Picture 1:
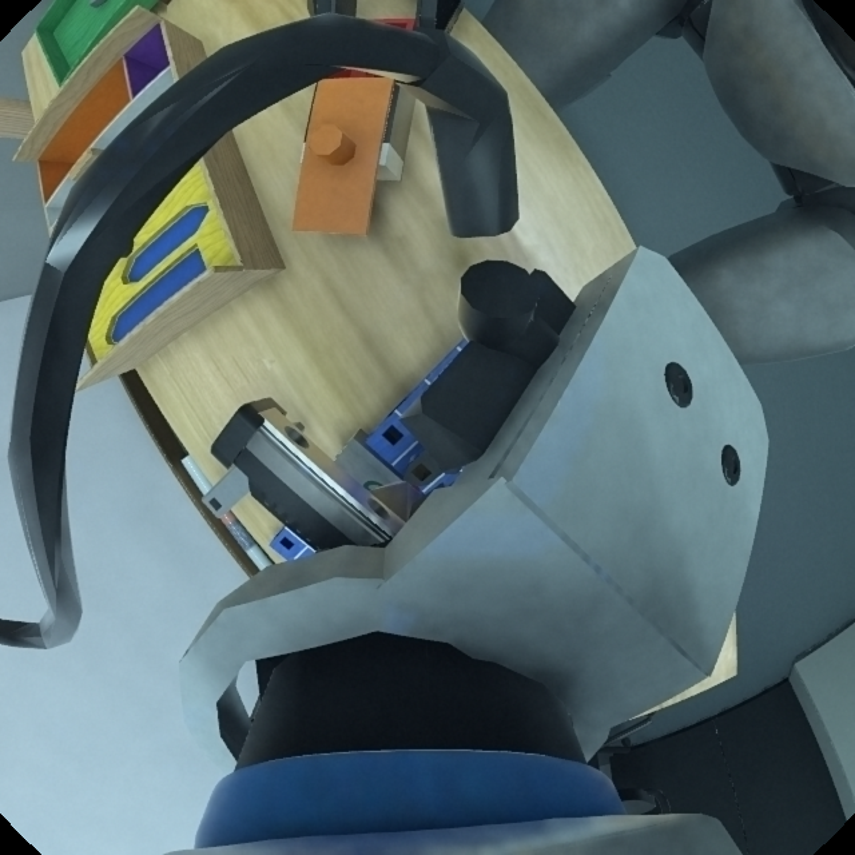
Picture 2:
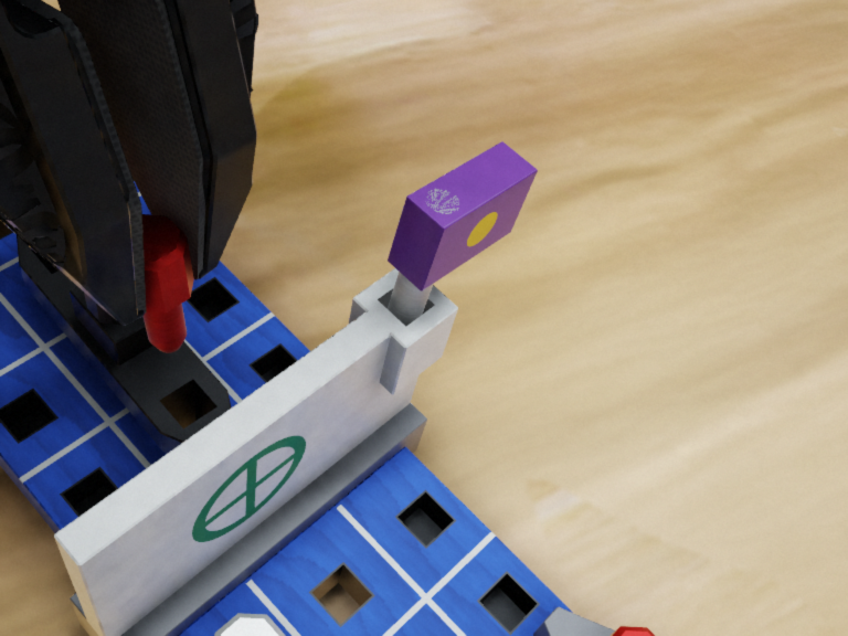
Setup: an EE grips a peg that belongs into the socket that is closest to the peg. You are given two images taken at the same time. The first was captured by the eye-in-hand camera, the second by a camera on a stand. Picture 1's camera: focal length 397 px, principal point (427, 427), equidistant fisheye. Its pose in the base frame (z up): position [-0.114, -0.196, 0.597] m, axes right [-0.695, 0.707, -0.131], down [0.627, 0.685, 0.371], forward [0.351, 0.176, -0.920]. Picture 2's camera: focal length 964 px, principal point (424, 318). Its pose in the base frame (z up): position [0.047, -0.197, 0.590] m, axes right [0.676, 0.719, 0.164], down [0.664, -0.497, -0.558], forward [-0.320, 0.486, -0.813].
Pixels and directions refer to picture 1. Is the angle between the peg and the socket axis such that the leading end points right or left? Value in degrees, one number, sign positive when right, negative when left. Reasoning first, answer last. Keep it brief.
Leading end at (414, 489)
10 mm back along its center line: (412, 499)
If it were straight, that would be at (411, 501)
The difference has a component of 0.5 px right
At about 2.36 px/mm, that's 0.5 / 2.36 = 0.2 mm
Its tail end leans asin(0.2 / 10) = 1° that way, so its leading end points left
=> -1
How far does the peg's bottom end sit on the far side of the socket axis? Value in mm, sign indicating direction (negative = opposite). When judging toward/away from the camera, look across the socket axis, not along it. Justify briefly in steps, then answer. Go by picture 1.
Picture 1: leading end at (414, 489), socket at (421, 472)
Picture 2: leading end at (169, 343), socket at (188, 403)
Let g be the gap along the axis, d the offset away from picture 1's camera, and s the offset to the right in picture 1
s ≈ -0.7 mm
In picture 1 it looks 7.9 mm out along the axis: 0.49 g + 0.87 d = 7.9
In picture 2 it looks 10.4 mm out along the axis: 0.49 g - 0.42 d + 0.77 s = 10.4
Solving: g = 20.3 mm, d = -2.4 mm
=> -2.4
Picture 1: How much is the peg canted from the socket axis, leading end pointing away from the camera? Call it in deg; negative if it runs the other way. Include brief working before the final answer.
If it were straight, the peg would be seen about 32° from end-on
It's seen about 27° from end-on
Its tail end leans 32 - 27 = 5° toward the camera, so its leading end points away from the camera
=> 5
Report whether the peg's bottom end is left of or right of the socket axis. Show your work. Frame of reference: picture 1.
Leading end at (414, 489), socket at (421, 472)
Gap along the axis ≈ 20.3 mm
Pushed straight in, it lands at (421, 468)
Its miss has a component of 1.3 px left
Scale that way ≈ 2.03 px/mm
Offset = 1.3 / 2.03 = 0.6 mm
=> left
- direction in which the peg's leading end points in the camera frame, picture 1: [0.08, -0.30, 0.95]
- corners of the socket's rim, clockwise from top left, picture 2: (159, 400), (193, 378), (217, 406), (183, 429)
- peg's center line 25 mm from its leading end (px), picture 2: (149, 246)
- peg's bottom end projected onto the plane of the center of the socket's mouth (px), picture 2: (175, 402)
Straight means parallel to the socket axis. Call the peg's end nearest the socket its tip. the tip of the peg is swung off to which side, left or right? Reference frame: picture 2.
right
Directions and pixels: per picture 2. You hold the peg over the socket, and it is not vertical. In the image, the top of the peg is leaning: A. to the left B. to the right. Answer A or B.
A
